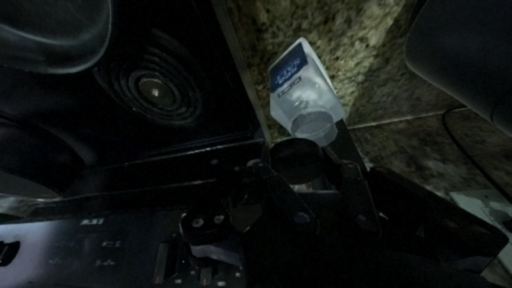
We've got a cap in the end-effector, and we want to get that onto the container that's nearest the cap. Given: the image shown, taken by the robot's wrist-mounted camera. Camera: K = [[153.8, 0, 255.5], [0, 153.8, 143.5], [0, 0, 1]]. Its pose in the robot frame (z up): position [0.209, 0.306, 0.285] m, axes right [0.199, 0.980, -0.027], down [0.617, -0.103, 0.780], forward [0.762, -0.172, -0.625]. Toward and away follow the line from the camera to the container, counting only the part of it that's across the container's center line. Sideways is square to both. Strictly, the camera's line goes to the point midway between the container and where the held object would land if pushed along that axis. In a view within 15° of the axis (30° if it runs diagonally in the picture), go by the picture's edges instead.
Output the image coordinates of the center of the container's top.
[314, 136]
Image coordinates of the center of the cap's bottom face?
[294, 156]
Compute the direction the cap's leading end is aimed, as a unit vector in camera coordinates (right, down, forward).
[0.05, -0.74, 0.68]
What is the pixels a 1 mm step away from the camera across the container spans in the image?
0.5
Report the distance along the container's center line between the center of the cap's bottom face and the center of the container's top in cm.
2.7 cm
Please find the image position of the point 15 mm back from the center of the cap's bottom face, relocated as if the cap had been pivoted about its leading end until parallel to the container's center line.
[296, 168]
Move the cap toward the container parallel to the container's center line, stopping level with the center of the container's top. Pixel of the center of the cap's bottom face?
[291, 136]
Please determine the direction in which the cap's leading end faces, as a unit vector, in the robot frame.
[0.07, 0.01, -1.00]
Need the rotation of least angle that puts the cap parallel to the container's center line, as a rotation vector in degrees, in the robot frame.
[0, 4, 0]
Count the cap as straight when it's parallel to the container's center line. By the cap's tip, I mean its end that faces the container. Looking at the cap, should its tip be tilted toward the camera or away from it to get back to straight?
toward
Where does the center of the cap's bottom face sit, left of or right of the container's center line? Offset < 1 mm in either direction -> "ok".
left
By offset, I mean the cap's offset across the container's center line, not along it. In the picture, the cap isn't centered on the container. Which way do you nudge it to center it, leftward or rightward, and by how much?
Rightward, 25 mm
